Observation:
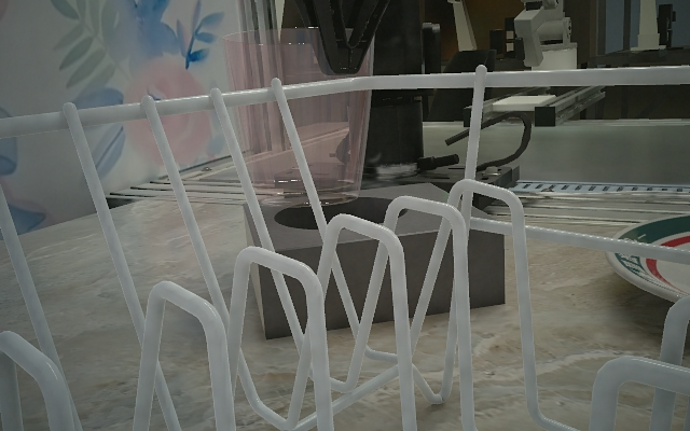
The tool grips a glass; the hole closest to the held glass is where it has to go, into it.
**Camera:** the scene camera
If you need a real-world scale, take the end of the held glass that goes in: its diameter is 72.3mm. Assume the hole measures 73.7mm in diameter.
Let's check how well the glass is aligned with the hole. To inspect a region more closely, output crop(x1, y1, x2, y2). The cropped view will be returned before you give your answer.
crop(80, 0, 450, 370)
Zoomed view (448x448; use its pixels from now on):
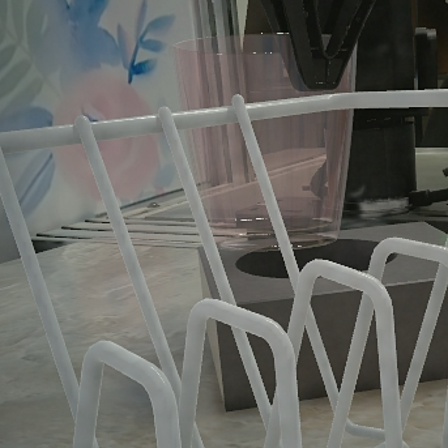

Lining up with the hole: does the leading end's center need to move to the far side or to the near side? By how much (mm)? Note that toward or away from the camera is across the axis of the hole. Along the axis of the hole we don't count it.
Hard to tell from this view: probably between 26 mm to the near side and 15 mm to the near side. I'd look again from closer, or from another side.

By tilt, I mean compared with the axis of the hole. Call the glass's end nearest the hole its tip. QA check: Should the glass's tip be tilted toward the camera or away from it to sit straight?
The tip should be tilted 5° away from the camera.

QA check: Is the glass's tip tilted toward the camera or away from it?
The tip is tilted 5° toward the camera.

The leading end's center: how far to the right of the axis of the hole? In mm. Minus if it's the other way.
-19

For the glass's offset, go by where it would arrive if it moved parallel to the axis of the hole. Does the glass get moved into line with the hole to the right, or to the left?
right

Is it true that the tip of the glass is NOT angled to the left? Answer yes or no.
no

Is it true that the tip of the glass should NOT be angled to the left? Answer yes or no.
yes
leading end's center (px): (273, 242)
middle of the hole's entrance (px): (316, 256)
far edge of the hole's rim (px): (313, 239)
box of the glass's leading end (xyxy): [208, 234, 338, 251]
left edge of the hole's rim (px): (235, 263)
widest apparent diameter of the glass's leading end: 130 px
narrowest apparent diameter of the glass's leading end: 17 px
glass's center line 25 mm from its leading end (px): (271, 189)
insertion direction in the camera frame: [0.07, 0.97, 0.24]
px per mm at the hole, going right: 2.2
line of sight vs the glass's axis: 83°
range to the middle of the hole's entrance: 37.3 cm
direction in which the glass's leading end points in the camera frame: [0.04, 0.99, 0.16]
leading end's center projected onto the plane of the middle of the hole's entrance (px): (274, 251)
